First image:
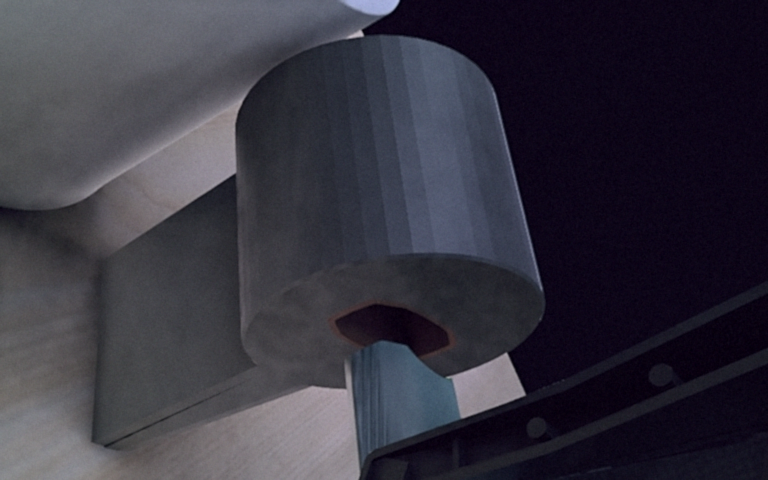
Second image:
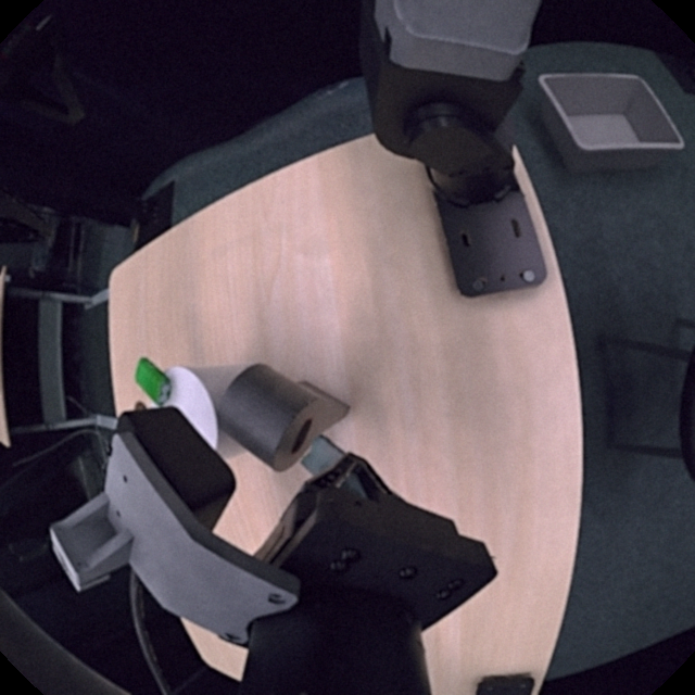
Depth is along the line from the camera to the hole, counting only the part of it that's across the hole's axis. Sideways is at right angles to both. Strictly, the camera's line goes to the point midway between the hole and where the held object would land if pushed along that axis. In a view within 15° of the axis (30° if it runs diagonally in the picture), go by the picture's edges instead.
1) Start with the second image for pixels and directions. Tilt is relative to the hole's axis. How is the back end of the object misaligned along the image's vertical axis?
Tilted down
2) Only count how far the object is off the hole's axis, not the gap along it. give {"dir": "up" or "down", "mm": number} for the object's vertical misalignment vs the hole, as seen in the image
{"dir": "down", "mm": 3.0}
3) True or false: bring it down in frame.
False
